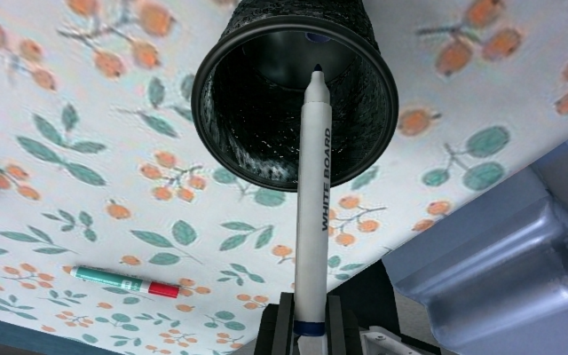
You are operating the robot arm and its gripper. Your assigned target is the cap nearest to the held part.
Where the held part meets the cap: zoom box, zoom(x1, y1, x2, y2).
zoom(270, 0, 410, 140)
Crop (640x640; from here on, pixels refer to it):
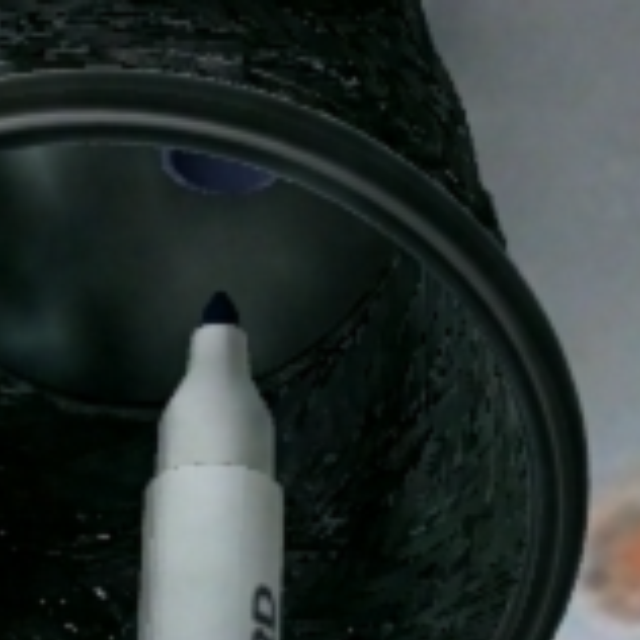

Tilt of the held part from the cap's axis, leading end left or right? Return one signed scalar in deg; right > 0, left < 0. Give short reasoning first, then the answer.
Leading end at [220, 294]
30 mm back along its center line: [212, 527]
If it were straight, that would be at [212, 534]
The difference has a component of 0.1 px left
At about 8.97 px/mm, that's 0.1 / 8.97 = 0.0 mm
Its back end leans asin(0.0 / 30) = 0° that way
Final answer: 0

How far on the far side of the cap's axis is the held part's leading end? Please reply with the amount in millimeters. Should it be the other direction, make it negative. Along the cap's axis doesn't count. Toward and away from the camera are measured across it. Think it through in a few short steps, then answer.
Leading end at [220, 294], cap at [226, 156]
Gap along the axis ≈ 20.4 mm
Pushed straight in, it lands at [225, 141]
Its miss has a component of 14.7 px toward the camera
Scale that way ≈ 5.29 px/mm
Offset = 14.7 / 5.29 = 2.8 mm
Final answer: -2.8

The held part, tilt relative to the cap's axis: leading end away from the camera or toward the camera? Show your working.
Leading end at [220, 294]
30 mm back along its center line: [212, 527]
If it were straight, that would be at [212, 534]
The difference has a component of 6.2 px toward the camera
At about 3.61 px/mm, that's 6.2 / 3.61 = 1.7 mm
Its back end leans asin(1.7 / 30) = 3° that way, so its leading end points away from the camera
Final answer: Away

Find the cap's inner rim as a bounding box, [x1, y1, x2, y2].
[171, 120, 282, 190]

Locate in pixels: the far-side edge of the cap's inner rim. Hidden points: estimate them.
[225, 190]

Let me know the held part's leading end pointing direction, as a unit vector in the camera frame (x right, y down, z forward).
[0.06, -0.96, 0.28]

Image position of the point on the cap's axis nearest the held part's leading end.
[221, 307]

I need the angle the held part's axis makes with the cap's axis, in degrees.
3
